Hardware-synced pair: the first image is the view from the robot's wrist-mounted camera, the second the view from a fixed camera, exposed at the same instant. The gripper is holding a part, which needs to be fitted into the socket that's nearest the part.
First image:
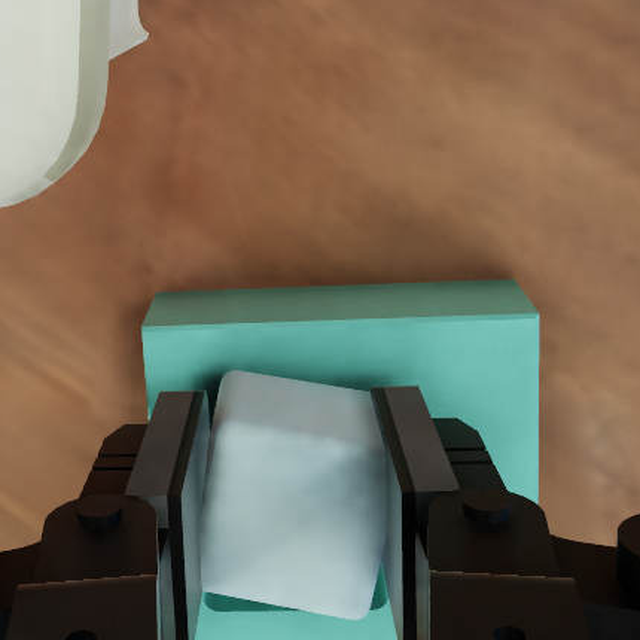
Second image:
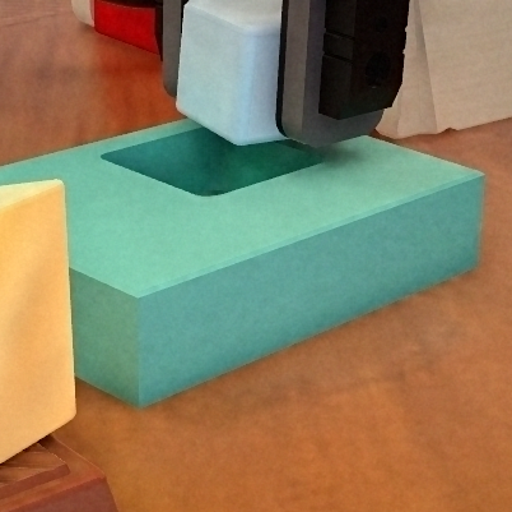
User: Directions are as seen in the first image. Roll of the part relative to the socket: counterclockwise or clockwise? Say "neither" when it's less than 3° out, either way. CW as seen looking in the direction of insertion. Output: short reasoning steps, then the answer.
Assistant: Across its leading end, its midline runs from (208, 439) to (370, 473)
Matched to the socket, that would run from (206, 458) to (372, 453)
So it's rolled about 14° clockwise
Answer: clockwise
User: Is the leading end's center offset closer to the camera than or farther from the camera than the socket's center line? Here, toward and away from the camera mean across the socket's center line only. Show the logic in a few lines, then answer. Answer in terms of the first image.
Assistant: The first image: leading end at (289, 456), socket at (292, 521)
The second image: leading end at (264, 121), socket at (212, 158)
Let g be the gap along the axis, d the offset away from the first image's camera, and s the offset to the right in the first image
s ≈ -0.5 mm
In the first image it looks -9.5 mm out along the axis: 0.48 g + 0.88 d = -9.5
In the second image it looks 7.1 mm out along the axis: 0.95 g - 0.21 d - 0.24 s = 7.1
Solving: g = 4.4 mm, d = -13.2 mm
Answer: closer
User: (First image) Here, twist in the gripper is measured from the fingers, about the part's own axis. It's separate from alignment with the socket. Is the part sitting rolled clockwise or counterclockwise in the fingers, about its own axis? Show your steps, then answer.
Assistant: Across its leading end, its midline runs from (208, 439) to (370, 473)
Square in the fingers, that would run from (206, 457) to (372, 454)
So it's rolled about 14° clockwise
Answer: clockwise
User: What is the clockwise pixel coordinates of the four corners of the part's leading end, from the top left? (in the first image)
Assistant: (225, 358), (390, 393), (351, 551), (191, 518)
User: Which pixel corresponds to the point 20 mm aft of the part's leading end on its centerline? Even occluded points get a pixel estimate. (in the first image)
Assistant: (290, 520)
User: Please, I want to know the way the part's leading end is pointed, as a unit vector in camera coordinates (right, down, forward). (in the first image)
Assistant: [0.05, -0.20, 0.98]
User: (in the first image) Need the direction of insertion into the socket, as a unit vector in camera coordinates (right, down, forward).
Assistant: [0.06, -0.21, 0.97]
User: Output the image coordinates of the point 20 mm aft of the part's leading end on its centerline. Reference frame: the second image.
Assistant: (268, 16)
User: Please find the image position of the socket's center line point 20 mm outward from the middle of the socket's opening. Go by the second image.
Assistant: (213, 51)
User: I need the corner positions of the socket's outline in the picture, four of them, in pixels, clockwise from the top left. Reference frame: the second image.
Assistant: (93, 156), (218, 122), (330, 160), (206, 199)
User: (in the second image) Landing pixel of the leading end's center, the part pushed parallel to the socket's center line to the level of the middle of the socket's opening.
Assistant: (264, 143)
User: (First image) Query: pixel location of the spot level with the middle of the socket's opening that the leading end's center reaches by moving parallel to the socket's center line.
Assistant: (289, 443)
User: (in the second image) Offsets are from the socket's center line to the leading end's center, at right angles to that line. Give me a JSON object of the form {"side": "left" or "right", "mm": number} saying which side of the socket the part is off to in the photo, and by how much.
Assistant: {"side": "right", "mm": 9.5}
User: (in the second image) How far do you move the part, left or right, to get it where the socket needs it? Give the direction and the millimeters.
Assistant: 9.5 mm left
